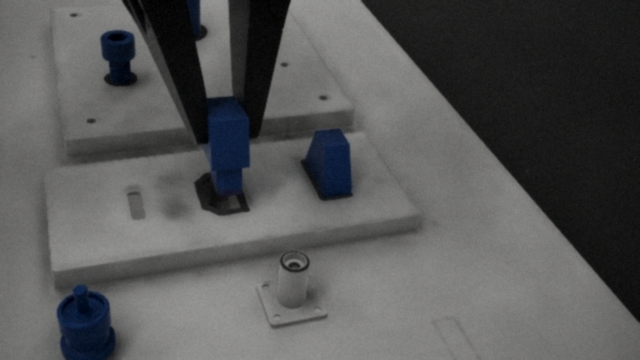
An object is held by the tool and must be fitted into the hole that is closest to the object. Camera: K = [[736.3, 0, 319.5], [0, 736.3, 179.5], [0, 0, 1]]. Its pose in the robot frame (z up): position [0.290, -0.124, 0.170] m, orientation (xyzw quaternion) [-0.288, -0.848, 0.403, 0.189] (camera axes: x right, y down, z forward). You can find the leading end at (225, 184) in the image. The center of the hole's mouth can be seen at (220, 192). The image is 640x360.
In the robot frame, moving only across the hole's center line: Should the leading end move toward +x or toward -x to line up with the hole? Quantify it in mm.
+x, 1.4 mm
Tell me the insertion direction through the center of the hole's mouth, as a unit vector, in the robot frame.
[0.00, 0.00, -1.00]
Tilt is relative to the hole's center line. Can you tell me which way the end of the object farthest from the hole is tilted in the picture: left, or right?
Left
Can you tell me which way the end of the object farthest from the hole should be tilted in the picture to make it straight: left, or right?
Right
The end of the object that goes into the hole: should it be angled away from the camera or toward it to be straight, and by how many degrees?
Away from the camera, 12°
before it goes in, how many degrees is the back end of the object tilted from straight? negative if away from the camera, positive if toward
-12°
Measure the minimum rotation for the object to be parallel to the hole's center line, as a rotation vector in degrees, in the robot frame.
[-11, 5, 0]
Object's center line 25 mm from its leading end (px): (223, 113)
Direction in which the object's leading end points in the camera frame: [-0.03, 0.90, 0.44]
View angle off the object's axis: 64°
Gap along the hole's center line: 3.5 mm
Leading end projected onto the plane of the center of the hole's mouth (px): (225, 192)
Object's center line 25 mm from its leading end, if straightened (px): (226, 120)
